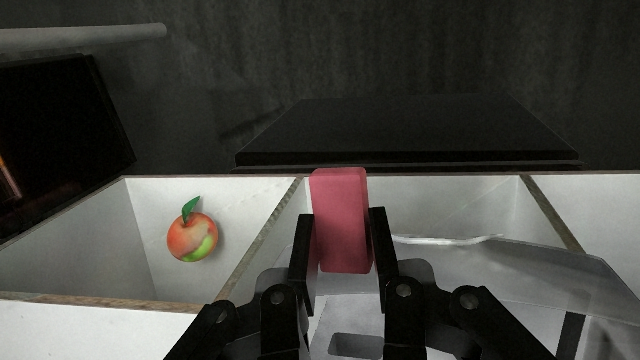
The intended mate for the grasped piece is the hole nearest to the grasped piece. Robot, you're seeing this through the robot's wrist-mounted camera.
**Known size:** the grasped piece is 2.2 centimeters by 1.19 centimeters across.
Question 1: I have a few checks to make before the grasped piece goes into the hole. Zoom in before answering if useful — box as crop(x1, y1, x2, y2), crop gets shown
crop(190, 30, 520, 360)
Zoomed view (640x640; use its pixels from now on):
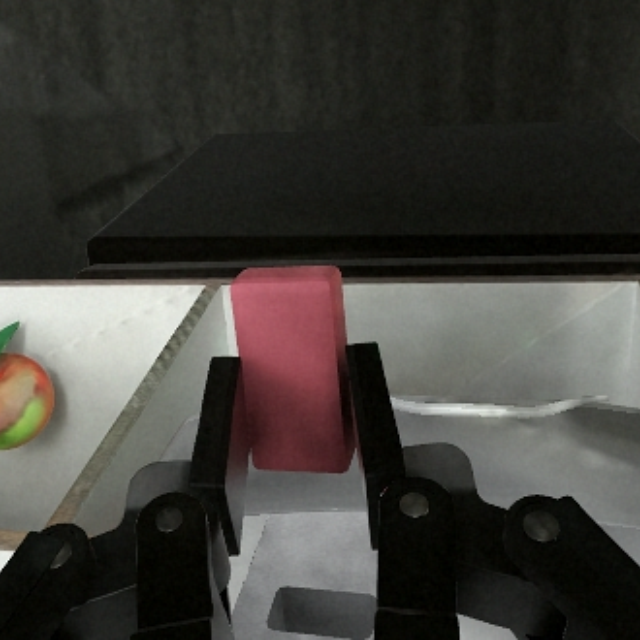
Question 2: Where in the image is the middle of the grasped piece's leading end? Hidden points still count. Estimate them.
(305, 461)
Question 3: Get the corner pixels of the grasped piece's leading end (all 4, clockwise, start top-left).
(265, 447), (357, 450), (348, 477), (251, 472)
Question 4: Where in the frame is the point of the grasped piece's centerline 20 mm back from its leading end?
(296, 378)
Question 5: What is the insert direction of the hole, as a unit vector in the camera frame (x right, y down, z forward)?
[0.11, 0.93, 0.36]
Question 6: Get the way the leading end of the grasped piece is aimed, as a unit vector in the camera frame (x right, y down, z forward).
[0.12, 0.95, 0.29]
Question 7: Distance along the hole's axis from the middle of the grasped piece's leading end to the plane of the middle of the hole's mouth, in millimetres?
36.5 mm
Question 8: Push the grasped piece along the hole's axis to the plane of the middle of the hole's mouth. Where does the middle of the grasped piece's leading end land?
(318, 591)
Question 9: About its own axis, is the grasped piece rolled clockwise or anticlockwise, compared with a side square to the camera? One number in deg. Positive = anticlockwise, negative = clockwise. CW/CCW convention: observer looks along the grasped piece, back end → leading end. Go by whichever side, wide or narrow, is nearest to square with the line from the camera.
-15.9
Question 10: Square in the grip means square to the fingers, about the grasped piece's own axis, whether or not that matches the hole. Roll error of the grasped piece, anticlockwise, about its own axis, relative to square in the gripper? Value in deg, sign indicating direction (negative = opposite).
-12.1
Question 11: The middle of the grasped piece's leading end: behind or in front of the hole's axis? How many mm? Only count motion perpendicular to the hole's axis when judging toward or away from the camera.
6.6 mm behind
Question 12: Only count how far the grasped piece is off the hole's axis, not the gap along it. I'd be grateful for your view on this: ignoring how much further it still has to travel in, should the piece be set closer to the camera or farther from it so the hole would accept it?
closer
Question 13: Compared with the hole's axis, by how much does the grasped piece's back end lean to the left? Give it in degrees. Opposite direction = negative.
0.2
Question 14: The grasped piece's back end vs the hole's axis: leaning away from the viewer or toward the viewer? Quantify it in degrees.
4.1° away
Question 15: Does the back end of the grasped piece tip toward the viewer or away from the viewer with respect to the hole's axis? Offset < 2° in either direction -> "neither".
Away
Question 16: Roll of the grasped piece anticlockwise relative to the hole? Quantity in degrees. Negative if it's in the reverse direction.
-1.2
